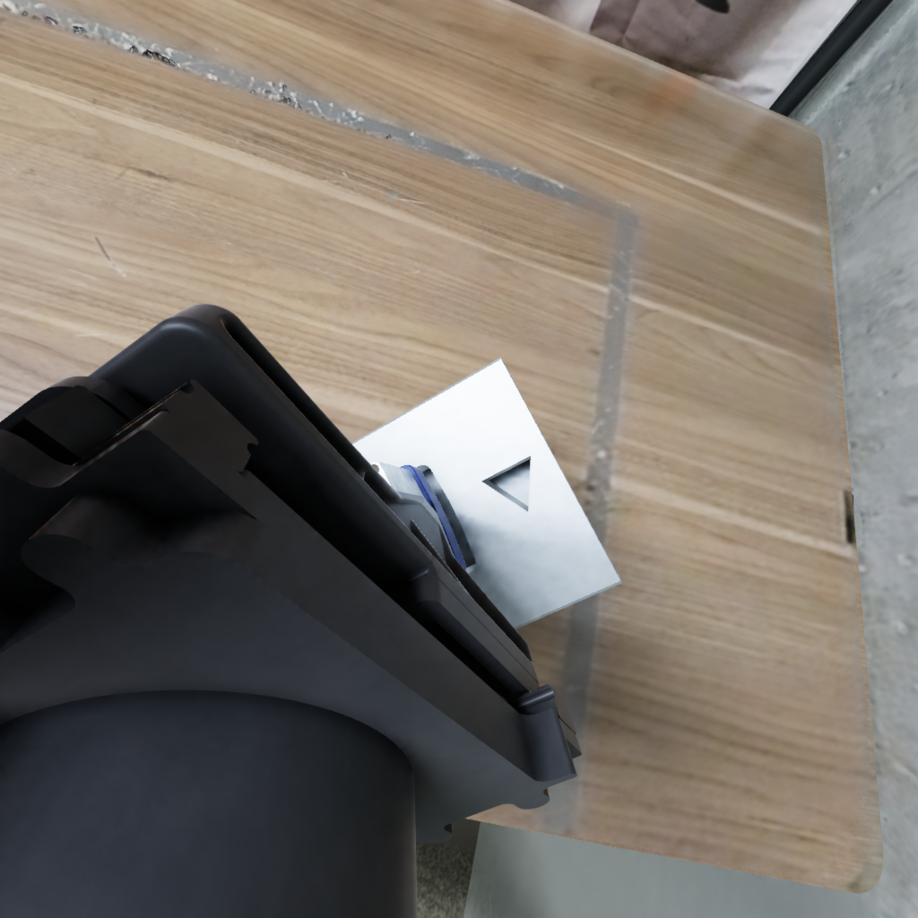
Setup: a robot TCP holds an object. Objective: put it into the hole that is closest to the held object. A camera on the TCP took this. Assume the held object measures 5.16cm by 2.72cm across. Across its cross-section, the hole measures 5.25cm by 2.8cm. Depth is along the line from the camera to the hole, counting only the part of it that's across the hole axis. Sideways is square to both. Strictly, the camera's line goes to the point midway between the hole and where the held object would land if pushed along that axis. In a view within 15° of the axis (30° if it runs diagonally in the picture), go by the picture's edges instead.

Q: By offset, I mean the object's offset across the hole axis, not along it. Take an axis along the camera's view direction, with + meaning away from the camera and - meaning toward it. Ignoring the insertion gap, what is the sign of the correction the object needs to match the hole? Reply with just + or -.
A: -

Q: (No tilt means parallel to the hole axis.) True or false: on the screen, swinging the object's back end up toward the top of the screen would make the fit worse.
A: True
